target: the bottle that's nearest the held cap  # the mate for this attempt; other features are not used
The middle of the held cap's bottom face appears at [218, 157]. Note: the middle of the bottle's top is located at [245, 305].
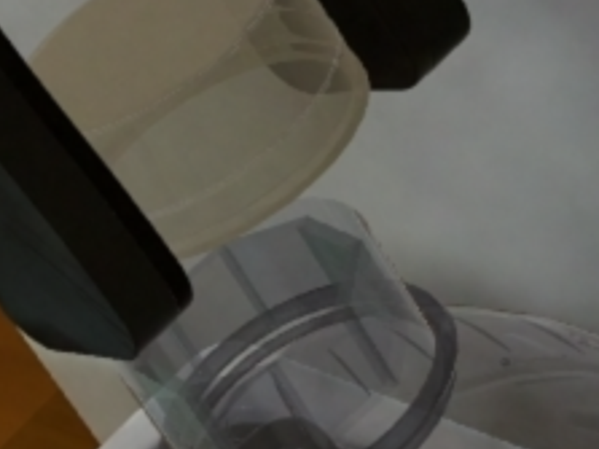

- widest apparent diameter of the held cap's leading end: 337 px
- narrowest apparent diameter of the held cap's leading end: 151 px
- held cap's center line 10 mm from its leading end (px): [159, 66]
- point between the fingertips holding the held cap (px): [253, 195]
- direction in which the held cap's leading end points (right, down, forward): [0.56, 0.71, 0.42]
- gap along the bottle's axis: 14 mm
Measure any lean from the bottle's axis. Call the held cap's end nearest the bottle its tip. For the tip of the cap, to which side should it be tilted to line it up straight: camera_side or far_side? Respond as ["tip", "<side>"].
["tip", "far_side"]
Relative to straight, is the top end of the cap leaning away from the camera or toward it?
It leans 2.3 degrees away from the camera.
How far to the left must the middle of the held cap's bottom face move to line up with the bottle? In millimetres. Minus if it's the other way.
5
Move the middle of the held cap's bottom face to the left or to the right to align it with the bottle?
left
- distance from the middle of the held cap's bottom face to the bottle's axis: 5 mm
